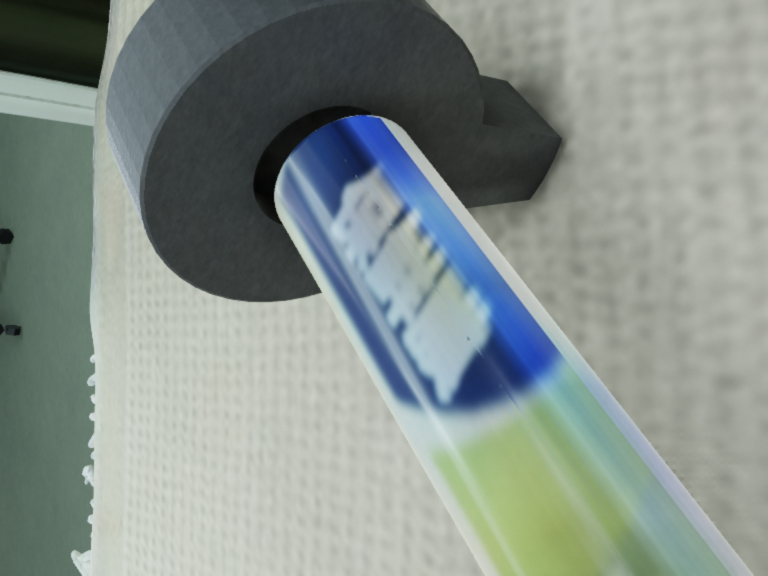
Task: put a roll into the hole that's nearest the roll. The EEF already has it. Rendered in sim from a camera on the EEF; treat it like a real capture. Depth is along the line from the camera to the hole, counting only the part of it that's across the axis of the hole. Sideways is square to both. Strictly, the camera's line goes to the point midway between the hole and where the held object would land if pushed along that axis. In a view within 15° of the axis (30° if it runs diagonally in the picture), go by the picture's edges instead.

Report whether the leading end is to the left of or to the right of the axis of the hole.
right
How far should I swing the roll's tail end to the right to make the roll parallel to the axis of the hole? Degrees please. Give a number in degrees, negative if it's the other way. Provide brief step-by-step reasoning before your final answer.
Leading end at (343, 176)
50 mm back along its center line: (436, 314)
If it were straight, that would be at (437, 315)
The difference has a component of 0.3 px to the left
At about 4.62 px/mm, that's 0.3 / 4.62 = 0.1 mm
Its tail end leans asin(0.1 / 50) = 0° that way
=> 0
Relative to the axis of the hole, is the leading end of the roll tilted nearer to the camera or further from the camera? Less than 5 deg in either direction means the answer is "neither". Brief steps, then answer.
If it were straight, the roll would be seen about 46° from end-on
It's seen about 45° from end-on
Its tail end leans 46 - 45 = 1° nearer to the camera, so its leading end points further from the camera
=> neither
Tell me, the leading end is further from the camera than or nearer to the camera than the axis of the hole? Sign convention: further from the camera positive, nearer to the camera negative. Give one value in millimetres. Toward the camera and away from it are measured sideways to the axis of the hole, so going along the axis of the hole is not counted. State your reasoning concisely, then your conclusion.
Leading end at (343, 176), hole at (324, 169)
Gap along the axis ≈ 8.7 mm
Pushed straight in, it lands at (329, 155)
Its miss has a component of 8.7 px nearer to the camera
Scale that way ≈ 2.79 px/mm
Offset = 8.7 / 2.79 = 3.1 mm
=> -3.1
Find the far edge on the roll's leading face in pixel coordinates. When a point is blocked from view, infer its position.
(370, 218)
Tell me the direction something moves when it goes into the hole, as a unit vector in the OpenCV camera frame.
[-0.43, -0.68, 0.60]
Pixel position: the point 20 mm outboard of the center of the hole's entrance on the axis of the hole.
(356, 218)
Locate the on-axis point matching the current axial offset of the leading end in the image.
(337, 190)
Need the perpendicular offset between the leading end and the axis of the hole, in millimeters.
4.4 mm
